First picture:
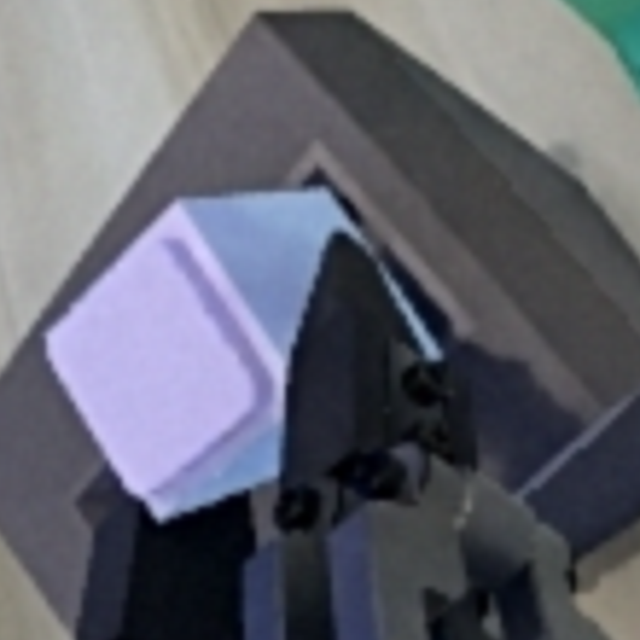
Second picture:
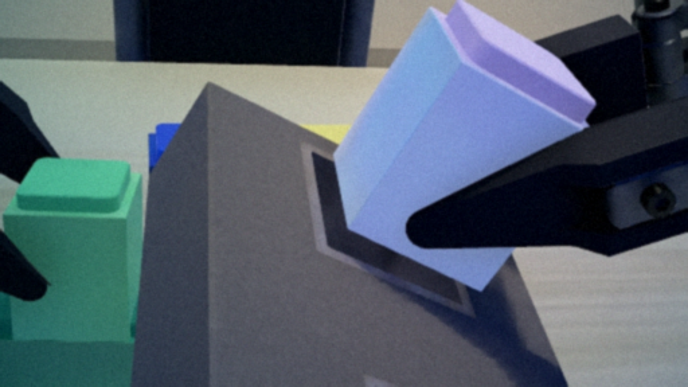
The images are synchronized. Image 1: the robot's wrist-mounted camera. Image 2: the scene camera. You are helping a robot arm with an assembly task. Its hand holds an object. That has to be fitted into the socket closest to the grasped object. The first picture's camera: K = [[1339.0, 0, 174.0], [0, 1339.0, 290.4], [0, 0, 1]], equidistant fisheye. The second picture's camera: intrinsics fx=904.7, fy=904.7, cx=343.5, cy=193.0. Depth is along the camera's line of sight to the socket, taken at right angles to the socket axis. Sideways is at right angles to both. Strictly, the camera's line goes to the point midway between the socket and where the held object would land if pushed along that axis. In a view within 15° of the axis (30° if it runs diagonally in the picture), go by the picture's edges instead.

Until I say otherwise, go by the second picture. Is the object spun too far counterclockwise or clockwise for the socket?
Clockwise

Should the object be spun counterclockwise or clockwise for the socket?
Counterclockwise

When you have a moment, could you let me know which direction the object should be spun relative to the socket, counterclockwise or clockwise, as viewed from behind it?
Counterclockwise

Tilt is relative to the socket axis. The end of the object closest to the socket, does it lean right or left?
It leans right.

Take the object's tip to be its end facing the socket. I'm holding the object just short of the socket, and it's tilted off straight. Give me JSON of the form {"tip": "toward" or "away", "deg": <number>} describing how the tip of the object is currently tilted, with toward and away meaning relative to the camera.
{"tip": "toward", "deg": 4}

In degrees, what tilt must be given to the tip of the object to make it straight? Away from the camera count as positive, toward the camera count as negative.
+4°

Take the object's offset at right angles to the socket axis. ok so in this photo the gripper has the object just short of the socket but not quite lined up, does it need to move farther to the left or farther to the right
farther to the left

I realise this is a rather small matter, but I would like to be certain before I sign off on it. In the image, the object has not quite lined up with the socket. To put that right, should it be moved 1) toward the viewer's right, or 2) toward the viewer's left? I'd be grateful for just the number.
2

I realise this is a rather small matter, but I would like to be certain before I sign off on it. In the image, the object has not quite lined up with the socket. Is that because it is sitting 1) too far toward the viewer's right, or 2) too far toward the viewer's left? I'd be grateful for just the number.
1
